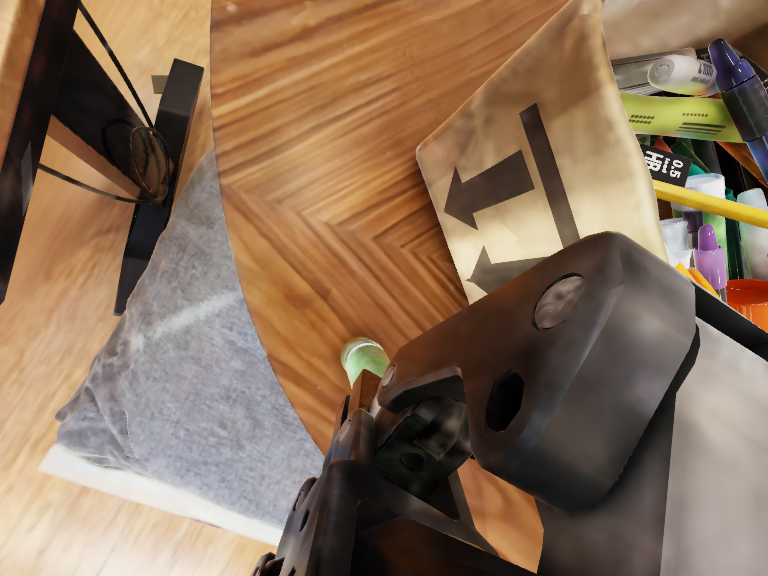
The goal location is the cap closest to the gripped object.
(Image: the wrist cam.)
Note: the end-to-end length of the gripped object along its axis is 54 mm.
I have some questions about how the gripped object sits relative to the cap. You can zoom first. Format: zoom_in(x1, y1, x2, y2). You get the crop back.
zoom_in(330, 300, 430, 400)
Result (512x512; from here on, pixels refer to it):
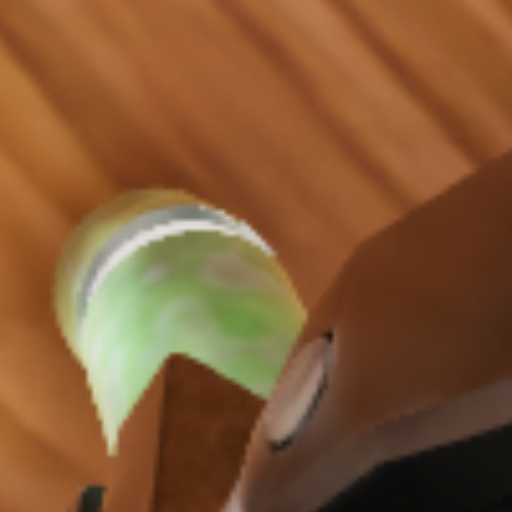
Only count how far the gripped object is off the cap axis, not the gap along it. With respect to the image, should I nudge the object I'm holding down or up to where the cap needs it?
down
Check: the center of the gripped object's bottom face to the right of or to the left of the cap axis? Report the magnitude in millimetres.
0.3 mm left
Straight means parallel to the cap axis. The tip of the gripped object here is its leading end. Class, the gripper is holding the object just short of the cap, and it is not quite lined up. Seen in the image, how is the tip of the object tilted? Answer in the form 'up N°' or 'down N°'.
up 18.4°
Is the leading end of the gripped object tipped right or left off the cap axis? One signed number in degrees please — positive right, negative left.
0.2
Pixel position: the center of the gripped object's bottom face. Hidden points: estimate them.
(179, 302)
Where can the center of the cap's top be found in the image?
(173, 303)
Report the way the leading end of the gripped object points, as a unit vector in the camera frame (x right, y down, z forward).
[-0.24, -0.31, 0.92]
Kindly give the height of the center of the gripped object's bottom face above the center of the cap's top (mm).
3.6
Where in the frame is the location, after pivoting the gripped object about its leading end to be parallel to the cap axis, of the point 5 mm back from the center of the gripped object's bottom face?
(192, 313)
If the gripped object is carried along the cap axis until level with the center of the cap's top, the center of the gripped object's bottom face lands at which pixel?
(170, 295)
